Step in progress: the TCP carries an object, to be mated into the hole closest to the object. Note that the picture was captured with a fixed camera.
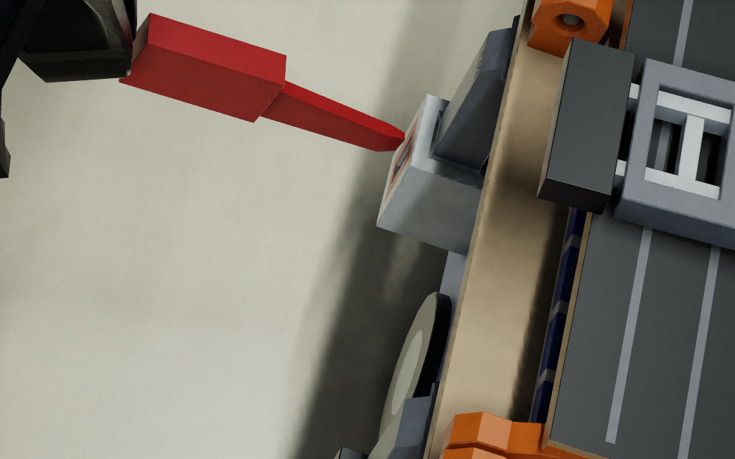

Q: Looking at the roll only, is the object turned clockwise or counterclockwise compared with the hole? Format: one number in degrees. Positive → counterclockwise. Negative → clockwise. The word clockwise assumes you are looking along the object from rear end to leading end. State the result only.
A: 2.8

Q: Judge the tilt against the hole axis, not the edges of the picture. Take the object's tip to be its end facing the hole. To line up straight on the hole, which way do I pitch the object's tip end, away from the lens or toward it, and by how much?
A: Toward the lens, 14.7°

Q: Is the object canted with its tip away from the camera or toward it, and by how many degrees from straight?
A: Tip away from the camera, 14.7°

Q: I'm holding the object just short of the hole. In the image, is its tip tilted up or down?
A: Up

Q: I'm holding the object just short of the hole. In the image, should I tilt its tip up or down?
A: Down

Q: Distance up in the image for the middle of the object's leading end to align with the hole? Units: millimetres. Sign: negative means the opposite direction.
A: -3.7

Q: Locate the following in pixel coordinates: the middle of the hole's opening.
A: (402, 159)

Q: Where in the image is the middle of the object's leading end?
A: (400, 142)

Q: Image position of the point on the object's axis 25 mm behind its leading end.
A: (307, 114)

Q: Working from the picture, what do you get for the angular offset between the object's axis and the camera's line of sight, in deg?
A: 69.1

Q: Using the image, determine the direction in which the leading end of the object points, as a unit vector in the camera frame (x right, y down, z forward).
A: [0.90, 0.26, 0.35]

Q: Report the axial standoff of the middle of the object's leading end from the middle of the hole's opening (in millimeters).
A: 2.0

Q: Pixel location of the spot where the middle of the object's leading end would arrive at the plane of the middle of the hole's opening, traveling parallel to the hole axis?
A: (407, 145)

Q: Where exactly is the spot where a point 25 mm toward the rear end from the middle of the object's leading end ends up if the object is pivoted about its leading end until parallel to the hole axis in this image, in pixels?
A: (303, 109)
